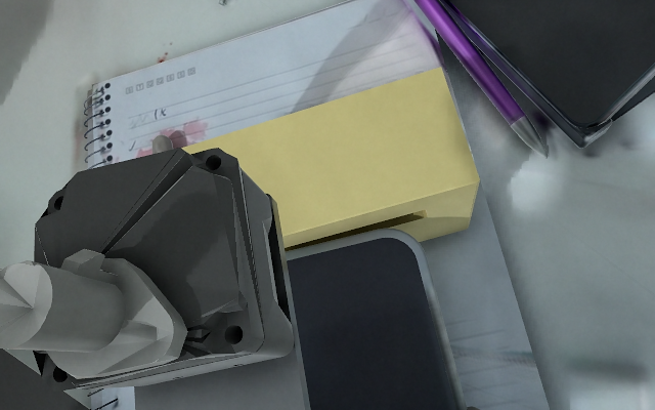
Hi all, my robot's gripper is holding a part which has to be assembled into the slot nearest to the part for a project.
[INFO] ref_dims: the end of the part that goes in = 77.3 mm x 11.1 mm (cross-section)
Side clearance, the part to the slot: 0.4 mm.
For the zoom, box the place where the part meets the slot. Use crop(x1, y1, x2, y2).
crop(130, 30, 510, 410)
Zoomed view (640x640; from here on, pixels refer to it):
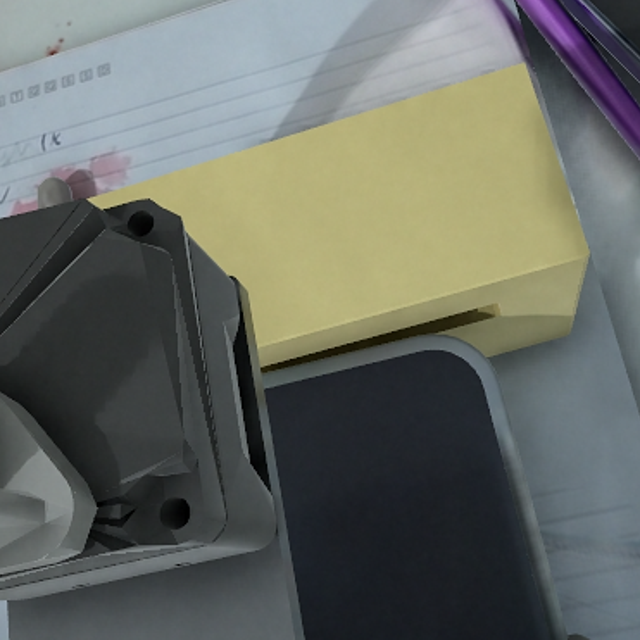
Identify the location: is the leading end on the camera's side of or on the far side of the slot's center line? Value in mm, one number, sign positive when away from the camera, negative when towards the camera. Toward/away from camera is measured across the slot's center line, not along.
-1
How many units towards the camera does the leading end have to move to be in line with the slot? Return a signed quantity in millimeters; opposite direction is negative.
-1
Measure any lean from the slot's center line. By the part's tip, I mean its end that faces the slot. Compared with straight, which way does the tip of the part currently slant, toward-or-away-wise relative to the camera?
Toward the camera
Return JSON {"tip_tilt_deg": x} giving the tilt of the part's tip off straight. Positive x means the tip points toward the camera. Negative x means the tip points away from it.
{"tip_tilt_deg": 4}
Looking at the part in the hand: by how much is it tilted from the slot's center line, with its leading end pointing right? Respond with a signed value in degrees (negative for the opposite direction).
1
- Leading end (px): [318, 363]
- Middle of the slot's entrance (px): [336, 353]
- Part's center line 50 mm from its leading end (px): [365, 587]
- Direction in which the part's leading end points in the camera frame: [-0.21, -0.94, 0.26]
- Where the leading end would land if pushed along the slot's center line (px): [317, 356]
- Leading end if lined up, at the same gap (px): [337, 360]
